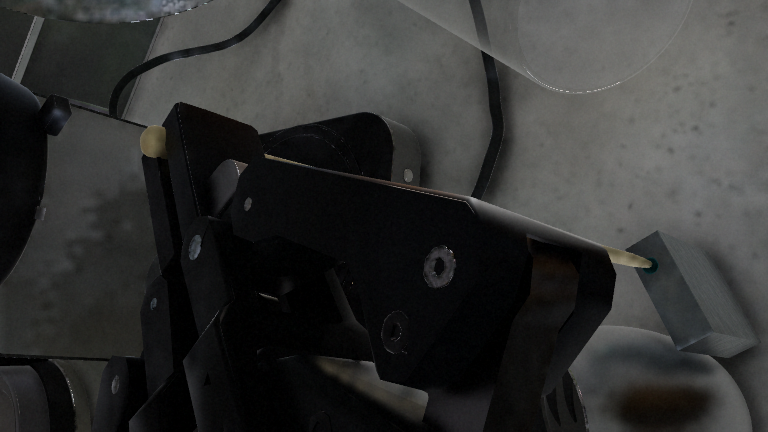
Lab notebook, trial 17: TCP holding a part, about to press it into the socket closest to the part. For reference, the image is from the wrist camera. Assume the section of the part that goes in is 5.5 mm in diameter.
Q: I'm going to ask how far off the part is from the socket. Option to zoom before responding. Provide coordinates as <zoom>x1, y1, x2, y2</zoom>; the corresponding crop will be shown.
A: <zoom>590, 220, 690, 320</zoom>
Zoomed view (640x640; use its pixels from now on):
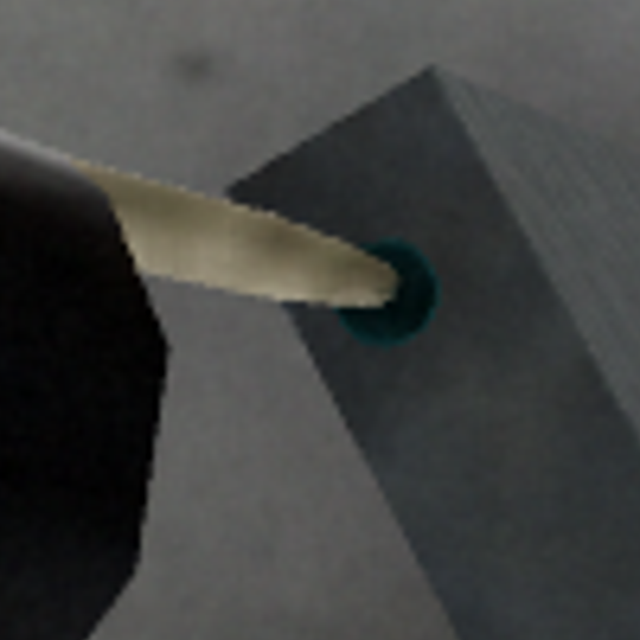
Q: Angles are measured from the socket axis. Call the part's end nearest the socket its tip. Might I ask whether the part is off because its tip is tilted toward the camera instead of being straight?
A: Yes
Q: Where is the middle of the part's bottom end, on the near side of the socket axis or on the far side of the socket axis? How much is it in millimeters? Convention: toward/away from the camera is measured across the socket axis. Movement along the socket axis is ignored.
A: 0 mm
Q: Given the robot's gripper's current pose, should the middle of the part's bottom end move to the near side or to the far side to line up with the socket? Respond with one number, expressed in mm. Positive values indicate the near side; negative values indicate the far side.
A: 0
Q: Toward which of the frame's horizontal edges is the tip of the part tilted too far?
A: Toward the top edge
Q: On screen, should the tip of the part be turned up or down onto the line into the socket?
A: down
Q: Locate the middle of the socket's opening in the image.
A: [385, 293]
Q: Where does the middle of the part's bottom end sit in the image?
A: [385, 285]
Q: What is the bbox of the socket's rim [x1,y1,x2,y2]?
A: [337, 244, 434, 342]
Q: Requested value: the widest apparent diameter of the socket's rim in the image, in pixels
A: 100
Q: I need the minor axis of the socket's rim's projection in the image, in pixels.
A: 95
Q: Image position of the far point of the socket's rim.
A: [339, 278]
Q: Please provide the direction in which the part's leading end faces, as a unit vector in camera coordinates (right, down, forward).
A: [0.73, 0.16, 0.67]
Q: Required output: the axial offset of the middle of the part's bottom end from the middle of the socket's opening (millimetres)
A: 1
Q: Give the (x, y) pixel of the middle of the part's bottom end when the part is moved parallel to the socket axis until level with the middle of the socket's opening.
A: [389, 286]
